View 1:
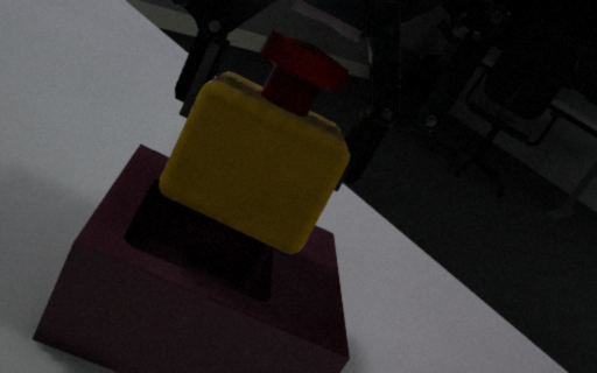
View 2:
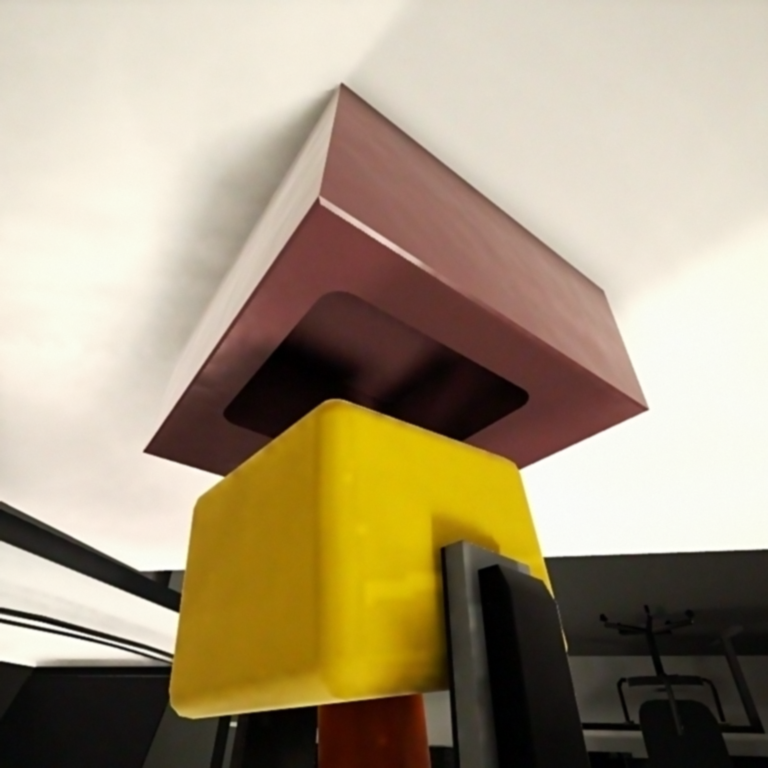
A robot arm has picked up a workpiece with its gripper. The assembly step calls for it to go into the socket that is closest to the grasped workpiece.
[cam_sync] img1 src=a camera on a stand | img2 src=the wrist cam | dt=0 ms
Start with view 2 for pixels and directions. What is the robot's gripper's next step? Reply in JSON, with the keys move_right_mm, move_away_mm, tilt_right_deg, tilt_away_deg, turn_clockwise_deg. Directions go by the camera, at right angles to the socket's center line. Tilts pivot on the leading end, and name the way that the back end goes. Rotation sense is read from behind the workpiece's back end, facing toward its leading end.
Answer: {"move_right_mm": 3.1, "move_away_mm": -3.4, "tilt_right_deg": -7, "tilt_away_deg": -4, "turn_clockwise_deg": -5}
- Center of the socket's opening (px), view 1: [207, 235]
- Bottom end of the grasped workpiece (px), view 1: [233, 205]
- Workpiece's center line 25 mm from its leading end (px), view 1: [256, 161]
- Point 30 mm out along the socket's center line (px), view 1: [233, 187]
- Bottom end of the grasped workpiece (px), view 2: [356, 474]
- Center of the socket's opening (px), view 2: [370, 408]
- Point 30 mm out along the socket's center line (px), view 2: [365, 497]
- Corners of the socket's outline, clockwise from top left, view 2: [332, 282], [538, 397], [392, 481], [216, 418]
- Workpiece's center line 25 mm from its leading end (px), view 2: [361, 563]
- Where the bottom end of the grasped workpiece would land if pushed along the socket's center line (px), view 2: [360, 413]
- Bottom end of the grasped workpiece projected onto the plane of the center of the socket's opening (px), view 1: [215, 239]
